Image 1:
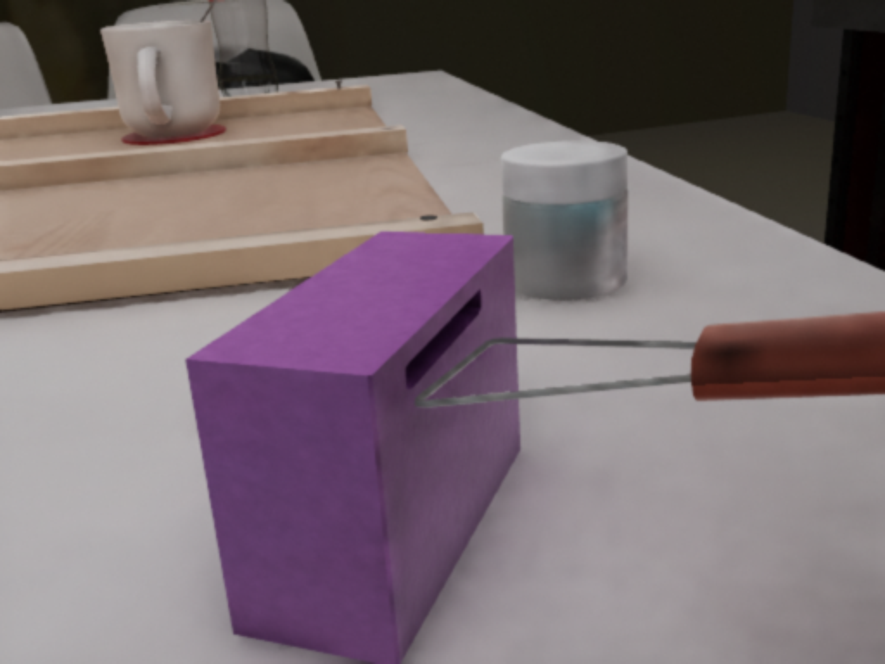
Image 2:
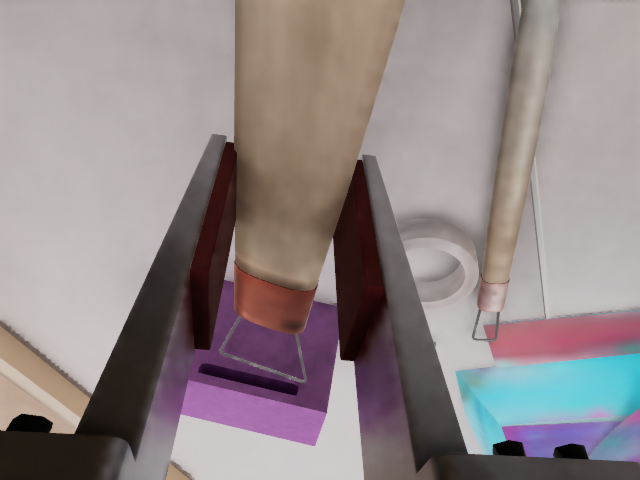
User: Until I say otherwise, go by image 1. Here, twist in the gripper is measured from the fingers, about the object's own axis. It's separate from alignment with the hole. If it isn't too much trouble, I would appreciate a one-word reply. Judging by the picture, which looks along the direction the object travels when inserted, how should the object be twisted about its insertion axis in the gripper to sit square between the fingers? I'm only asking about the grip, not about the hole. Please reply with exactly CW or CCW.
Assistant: CCW

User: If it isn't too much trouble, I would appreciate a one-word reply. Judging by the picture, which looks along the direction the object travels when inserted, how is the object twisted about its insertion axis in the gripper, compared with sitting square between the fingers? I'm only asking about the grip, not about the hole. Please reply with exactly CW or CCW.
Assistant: CW

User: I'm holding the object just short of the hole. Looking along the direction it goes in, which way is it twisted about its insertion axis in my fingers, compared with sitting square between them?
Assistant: Clockwise

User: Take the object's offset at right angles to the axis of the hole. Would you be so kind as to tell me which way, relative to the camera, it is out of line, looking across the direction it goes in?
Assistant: Toward the camera

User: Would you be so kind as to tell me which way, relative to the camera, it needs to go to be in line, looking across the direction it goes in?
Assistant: Away from the camera

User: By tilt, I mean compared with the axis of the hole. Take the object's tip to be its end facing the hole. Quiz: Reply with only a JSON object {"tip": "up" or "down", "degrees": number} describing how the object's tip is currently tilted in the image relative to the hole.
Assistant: {"tip": "down", "degrees": 7}

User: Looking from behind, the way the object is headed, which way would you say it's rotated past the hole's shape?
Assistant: Clockwise.

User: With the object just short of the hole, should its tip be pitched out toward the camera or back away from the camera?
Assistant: Out toward the camera

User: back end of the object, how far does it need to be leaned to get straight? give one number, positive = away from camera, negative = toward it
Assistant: +6°

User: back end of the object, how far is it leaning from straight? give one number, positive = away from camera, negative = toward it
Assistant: -6°

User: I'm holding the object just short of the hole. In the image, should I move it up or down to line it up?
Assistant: up

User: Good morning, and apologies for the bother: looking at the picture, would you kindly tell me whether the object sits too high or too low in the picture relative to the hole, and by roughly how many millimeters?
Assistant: Too low, by 6.7 mm
